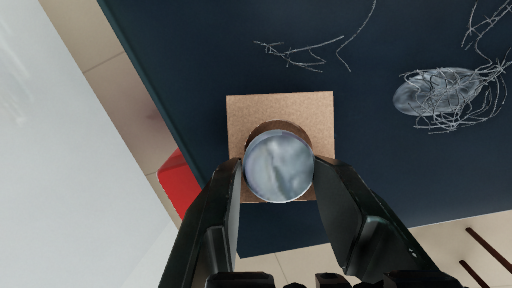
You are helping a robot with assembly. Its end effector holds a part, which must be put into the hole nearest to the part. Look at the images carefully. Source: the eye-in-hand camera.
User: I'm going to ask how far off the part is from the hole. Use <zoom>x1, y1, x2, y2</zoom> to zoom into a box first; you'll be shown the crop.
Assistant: <zoom>190, 80, 350, 240</zoom>
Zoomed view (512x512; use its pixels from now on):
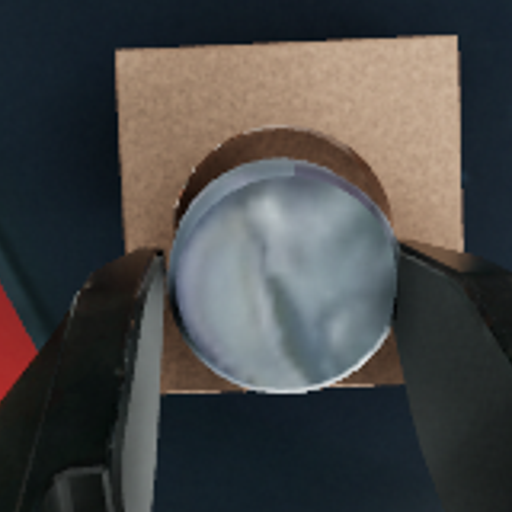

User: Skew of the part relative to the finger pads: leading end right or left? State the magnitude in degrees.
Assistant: 0.4° left

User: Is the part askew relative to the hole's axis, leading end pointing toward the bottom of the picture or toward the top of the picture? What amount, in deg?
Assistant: 6.7° up

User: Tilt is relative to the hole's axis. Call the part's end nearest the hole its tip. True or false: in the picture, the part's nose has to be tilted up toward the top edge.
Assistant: False

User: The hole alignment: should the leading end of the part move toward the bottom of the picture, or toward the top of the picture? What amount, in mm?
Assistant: 4.1 mm up

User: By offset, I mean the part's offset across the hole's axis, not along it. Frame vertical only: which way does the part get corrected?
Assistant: Toward the top

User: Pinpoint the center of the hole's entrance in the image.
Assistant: (282,236)

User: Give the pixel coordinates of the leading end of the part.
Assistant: (277,263)

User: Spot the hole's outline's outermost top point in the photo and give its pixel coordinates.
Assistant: (283,124)

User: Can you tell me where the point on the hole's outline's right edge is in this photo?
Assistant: (394,237)

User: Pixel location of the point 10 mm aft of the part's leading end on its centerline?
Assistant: (284,279)

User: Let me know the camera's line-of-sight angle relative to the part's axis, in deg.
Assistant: 15.9

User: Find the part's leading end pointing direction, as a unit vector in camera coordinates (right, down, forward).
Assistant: [0.00, -0.17, 0.99]

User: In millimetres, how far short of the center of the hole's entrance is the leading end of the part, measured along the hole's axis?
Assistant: Can't tell exactly from nearly end-on: probably 0 to 10 mm. A look from the side would settle it.

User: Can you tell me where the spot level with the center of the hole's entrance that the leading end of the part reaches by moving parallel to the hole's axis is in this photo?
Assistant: (275,259)

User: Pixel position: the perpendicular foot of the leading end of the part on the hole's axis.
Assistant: (285,239)
